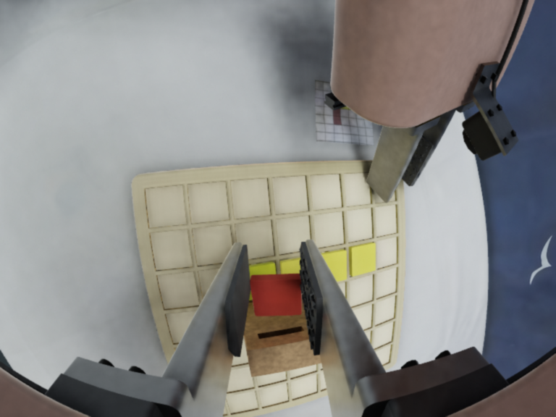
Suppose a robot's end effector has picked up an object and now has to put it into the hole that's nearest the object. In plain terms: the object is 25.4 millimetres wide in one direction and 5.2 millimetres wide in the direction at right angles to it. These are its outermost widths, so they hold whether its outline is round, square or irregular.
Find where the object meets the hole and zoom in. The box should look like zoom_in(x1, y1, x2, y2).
zoom_in(200, 230, 330, 360)
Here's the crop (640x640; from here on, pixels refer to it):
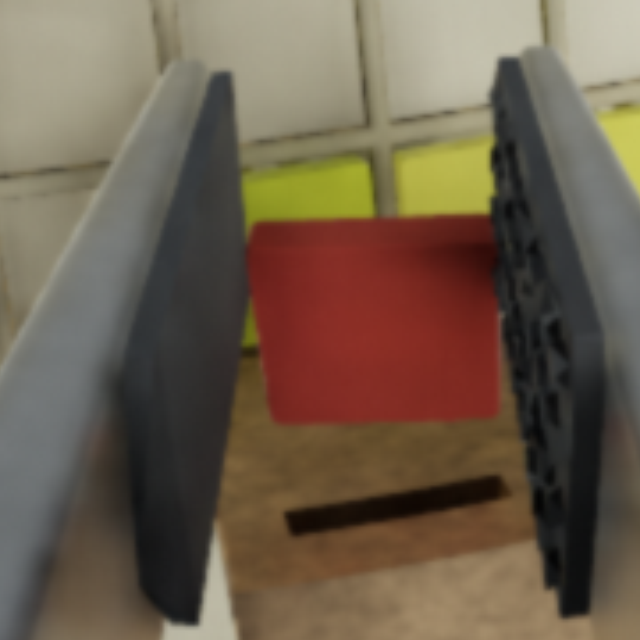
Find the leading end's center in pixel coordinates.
[385, 408]
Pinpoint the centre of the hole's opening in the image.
[398, 505]
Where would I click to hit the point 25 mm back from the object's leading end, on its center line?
[371, 234]
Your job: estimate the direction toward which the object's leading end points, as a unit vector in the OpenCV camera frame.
[0.06, 0.92, 0.38]
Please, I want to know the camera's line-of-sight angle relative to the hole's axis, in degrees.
59°
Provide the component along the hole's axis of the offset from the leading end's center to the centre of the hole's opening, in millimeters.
13.0 mm
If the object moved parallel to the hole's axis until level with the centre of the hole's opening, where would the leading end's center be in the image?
[394, 505]
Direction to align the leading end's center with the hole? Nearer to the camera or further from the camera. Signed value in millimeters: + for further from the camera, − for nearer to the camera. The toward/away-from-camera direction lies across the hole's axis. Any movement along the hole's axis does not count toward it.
-0.2
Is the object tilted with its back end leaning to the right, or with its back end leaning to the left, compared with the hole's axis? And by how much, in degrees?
0°
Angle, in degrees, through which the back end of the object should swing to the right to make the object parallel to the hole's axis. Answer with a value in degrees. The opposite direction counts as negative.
0
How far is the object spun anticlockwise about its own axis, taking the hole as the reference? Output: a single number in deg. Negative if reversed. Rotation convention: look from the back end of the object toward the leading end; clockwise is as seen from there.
-14
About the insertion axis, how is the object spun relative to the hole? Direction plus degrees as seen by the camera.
CW 14°
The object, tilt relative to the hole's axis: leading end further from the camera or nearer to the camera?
Further
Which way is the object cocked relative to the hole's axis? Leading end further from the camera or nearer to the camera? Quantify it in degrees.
Further, 19°
